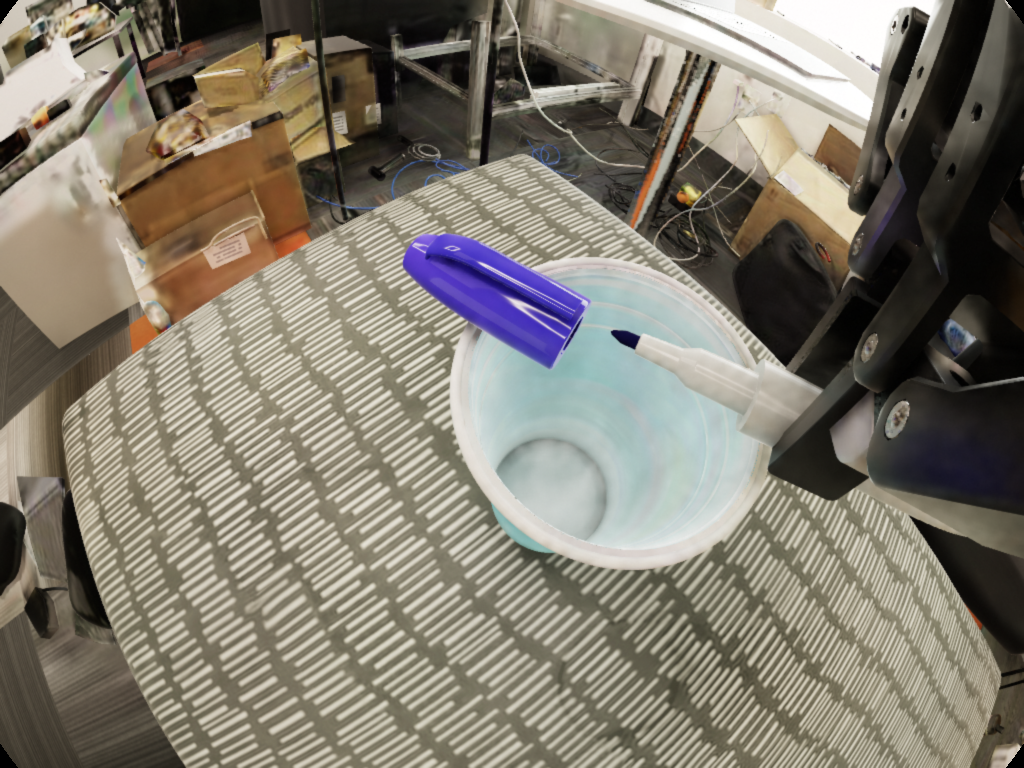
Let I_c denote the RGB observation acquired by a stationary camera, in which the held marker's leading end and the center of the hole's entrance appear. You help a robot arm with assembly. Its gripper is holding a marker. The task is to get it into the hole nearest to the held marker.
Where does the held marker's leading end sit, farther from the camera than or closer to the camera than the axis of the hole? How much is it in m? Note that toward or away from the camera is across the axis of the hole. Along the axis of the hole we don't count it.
Hard to tell from this view: probably between 0.0130 m closer and 0.0000 m. A closer look or another angle would help.

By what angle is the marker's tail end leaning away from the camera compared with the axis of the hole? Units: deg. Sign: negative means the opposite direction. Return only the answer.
-8

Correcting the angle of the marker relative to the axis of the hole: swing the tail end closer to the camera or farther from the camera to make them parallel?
Farther

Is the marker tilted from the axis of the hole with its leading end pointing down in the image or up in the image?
Down

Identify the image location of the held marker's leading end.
(610, 331)

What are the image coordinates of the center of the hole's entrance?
(571, 334)

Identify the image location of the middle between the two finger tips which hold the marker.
(809, 433)

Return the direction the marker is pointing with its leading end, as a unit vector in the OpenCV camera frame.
[-0.87, -0.40, 0.29]

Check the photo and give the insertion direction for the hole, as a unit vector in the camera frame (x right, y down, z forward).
[-0.86, -0.50, 0.14]

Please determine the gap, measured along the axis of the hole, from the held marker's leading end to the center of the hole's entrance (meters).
0.0083 m

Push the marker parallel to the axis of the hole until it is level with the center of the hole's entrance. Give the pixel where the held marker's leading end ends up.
(581, 315)

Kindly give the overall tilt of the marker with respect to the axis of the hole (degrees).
10 deg
